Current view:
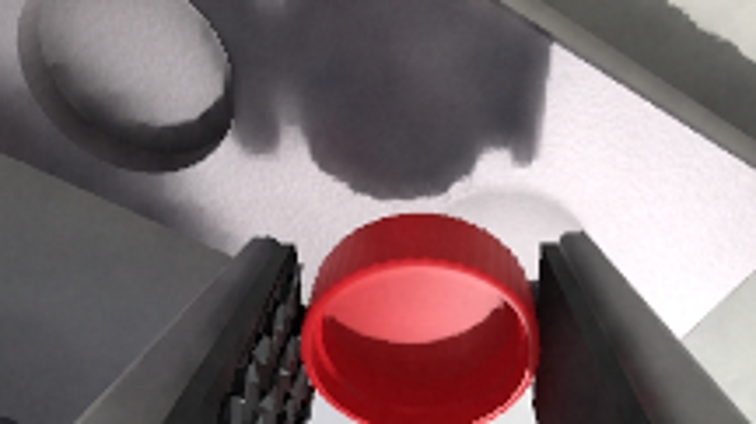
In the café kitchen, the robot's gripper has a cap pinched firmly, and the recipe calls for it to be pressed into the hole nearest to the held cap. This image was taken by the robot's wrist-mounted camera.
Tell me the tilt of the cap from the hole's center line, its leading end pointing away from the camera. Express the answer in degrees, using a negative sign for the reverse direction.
0
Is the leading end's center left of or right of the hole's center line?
Left
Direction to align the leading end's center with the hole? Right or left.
Right
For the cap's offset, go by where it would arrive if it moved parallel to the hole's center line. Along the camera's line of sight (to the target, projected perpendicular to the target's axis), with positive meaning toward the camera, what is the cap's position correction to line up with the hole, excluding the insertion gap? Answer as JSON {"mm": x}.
{"mm": -10.0}
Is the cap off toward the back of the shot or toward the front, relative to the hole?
Toward the front
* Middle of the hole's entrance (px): [499, 264]
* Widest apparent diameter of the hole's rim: 180 px
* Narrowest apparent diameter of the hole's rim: 147 px
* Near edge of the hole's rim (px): [500, 184]
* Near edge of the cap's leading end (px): [415, 207]
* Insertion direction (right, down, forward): [0.03, -0.62, 0.78]
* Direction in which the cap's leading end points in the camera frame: [0.01, -0.62, 0.79]
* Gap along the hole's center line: 23.3 mm
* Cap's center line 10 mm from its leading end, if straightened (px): [419, 350]
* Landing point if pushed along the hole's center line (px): [426, 217]
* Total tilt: 1 degree
